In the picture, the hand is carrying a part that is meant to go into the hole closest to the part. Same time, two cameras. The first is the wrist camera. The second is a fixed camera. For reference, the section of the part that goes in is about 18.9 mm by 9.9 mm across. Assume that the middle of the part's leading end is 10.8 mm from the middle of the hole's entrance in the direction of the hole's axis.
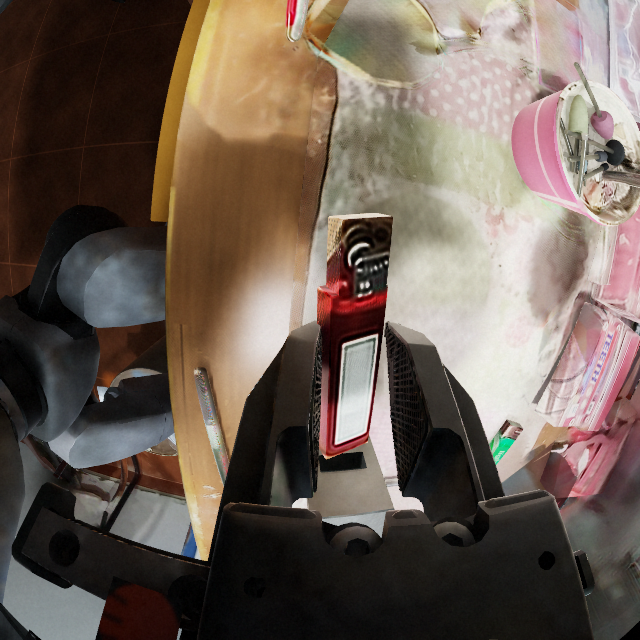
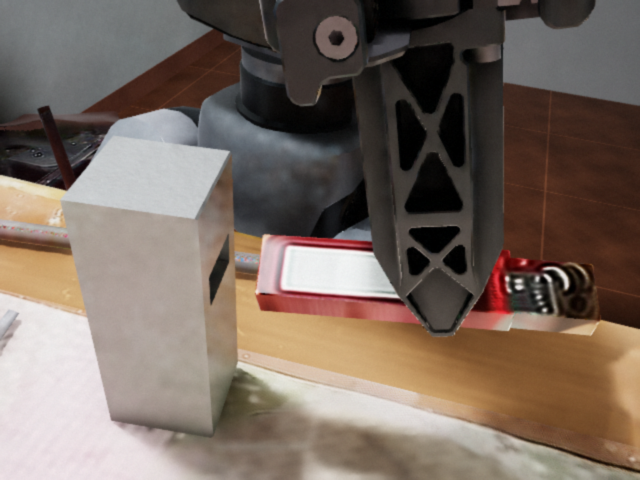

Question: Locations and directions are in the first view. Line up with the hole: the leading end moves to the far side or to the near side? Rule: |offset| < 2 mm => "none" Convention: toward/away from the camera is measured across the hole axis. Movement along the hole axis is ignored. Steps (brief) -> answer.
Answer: The first view: leading end at (341, 444), hole at (342, 461)
The second view: leading end at (258, 272), hole at (219, 268)
Let g be the gap along the axis, d the offset away from the first view's camera, and s the offset to the right in the first view
s ≈ -0.5 mm
In the first view it looks 7.1 mm out along the axis: 0.7 g + 0.72 d = 7.1
In the second view it looks 10.6 mm out along the axis: 0.97 g + 0.12 d - 0.19 s = 10.6
Solving: g = 10.9 mm, d = -0.8 mm
So: none
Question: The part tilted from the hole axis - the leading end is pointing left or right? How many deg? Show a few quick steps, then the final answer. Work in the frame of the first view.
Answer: Leading end at (341, 444)
50 mm back along its center line: (348, 336)
If it were straight, that would be at (346, 329)
The difference has a component of 2.2 px right
At about 3.14 px/mm, that's 2.2 / 3.14 = 0.7 mm
Its back end leans asin(0.7 / 50) = 1° that way, so its leading end points left
So: 1 degree left
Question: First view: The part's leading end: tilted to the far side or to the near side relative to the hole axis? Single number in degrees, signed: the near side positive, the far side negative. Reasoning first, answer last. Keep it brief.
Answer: If it were straight, the part would be seen about 47° from end-on
It's seen about 41° from end-on
Its back end leans 47 - 41 = 6° to the near side, so its leading end points to the far side
So: -6
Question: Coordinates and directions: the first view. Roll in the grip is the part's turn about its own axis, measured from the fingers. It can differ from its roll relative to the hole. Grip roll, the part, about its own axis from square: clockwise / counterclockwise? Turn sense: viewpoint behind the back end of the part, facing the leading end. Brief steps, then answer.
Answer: Across its leading end, its midline runs from (320, 452) to (362, 436)
Square in the fingers, that would run from (318, 443) to (365, 444)
So it's rolled about 27° counterclockwise
So: Counterclockwise
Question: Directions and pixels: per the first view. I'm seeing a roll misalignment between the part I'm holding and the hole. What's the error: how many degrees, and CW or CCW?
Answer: 19° CCW
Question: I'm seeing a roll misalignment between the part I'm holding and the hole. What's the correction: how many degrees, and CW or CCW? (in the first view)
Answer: 19° CW
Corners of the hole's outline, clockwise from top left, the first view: (318, 455), (362, 451), (367, 468), (320, 472)
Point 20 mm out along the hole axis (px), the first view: (344, 426)
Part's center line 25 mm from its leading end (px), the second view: (349, 277)
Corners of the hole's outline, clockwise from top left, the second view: (228, 232), (229, 260), (210, 307), (208, 277)
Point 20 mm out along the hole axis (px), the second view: (291, 279)
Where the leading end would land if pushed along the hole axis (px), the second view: (220, 266)
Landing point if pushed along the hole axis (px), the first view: (341, 462)
